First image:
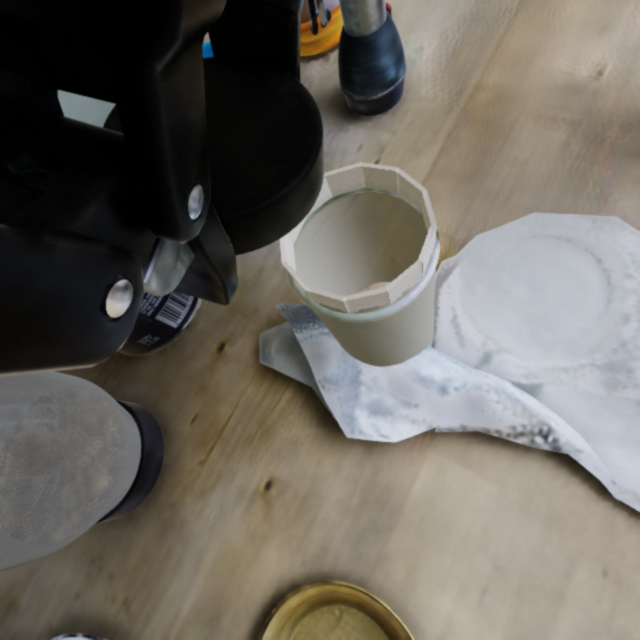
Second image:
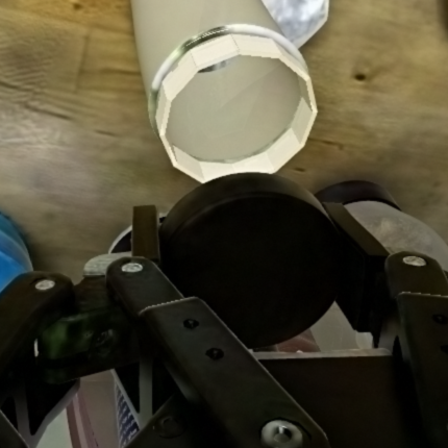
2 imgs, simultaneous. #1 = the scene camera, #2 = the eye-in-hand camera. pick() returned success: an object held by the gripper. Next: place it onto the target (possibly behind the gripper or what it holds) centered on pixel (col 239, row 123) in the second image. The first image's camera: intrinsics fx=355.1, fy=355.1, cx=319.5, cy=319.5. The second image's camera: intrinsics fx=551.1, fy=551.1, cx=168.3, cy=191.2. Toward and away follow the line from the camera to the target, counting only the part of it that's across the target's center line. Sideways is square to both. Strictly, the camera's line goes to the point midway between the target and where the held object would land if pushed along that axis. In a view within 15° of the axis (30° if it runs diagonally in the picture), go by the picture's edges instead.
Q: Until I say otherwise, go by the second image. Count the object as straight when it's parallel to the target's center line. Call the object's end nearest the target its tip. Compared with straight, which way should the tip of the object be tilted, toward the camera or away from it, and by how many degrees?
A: Toward the camera, 14.2°
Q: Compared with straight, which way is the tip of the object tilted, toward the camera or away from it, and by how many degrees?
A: Away from the camera, 14.2°
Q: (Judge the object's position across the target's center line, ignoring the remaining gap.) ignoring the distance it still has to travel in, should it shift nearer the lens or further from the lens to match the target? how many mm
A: nearer the lens, 27.4 mm
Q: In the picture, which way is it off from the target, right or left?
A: left
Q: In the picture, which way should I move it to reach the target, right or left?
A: right
